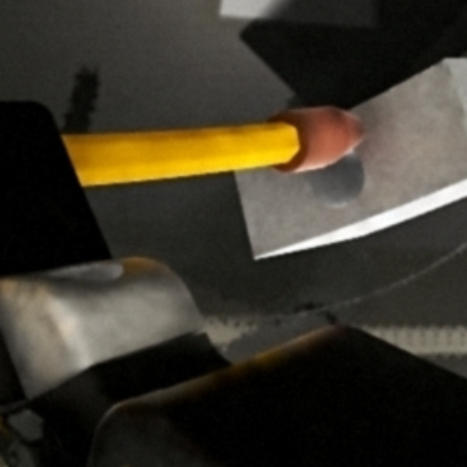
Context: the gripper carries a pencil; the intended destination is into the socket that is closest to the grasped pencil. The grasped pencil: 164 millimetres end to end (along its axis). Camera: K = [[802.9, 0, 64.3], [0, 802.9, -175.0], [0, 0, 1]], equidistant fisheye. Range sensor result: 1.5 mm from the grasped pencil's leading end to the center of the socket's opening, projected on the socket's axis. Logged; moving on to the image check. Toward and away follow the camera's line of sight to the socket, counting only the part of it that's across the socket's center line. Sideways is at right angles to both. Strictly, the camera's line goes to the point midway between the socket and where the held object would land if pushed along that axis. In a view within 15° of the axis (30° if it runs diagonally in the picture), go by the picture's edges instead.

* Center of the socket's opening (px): [336, 177]
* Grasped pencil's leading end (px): [350, 133]
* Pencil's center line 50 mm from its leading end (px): [176, 153]
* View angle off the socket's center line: 40°

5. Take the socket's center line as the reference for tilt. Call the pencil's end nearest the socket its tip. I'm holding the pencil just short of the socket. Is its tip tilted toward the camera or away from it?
Away from the camera.

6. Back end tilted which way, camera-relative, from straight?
Toward the camera.

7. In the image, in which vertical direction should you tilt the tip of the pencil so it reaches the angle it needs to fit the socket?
Down

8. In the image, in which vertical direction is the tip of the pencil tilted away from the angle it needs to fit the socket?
Up

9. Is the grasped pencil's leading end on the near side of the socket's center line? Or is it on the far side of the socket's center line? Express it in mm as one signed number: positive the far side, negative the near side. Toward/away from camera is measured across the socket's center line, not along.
-6

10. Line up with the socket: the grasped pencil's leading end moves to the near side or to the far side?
Far side

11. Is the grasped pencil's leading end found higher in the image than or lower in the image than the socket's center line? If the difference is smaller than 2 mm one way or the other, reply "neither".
Higher
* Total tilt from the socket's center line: 6°
